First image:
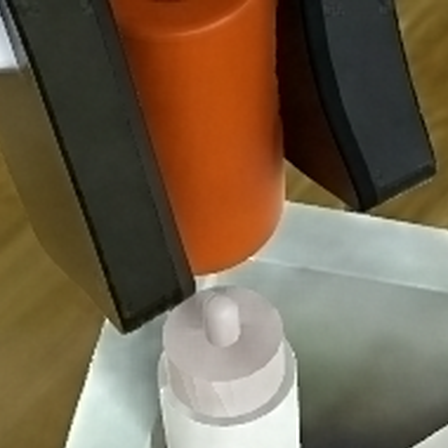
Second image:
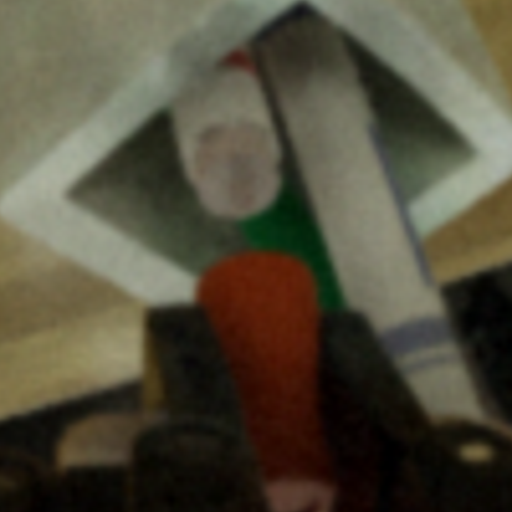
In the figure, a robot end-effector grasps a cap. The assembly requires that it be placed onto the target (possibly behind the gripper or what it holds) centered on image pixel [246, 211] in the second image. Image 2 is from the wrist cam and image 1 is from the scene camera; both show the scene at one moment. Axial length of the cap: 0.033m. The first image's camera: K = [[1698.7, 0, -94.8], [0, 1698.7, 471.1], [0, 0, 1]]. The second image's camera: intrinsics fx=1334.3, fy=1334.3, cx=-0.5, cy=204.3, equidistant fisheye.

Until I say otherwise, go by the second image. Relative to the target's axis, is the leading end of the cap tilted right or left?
right
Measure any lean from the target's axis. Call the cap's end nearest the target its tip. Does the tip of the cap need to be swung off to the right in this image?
No.
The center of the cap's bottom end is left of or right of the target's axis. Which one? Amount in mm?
left, 1.8 mm
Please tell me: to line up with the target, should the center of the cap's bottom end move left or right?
right
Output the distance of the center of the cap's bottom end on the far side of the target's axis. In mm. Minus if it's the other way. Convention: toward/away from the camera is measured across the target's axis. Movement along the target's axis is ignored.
-2.8
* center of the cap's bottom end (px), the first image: [194, 202]
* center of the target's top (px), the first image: [221, 302]
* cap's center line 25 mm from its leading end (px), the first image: [179, 23]
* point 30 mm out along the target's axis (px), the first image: [243, 102]
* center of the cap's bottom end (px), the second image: [254, 289]
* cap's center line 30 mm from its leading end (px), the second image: [280, 487]
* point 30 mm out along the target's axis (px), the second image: [296, 386]
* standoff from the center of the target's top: 15.6 mm
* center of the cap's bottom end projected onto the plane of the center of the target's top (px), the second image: [230, 202]
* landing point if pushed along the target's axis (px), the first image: [187, 296]
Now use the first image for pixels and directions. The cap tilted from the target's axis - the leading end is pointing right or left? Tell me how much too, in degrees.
right, 4.9°
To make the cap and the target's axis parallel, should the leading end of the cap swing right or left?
left
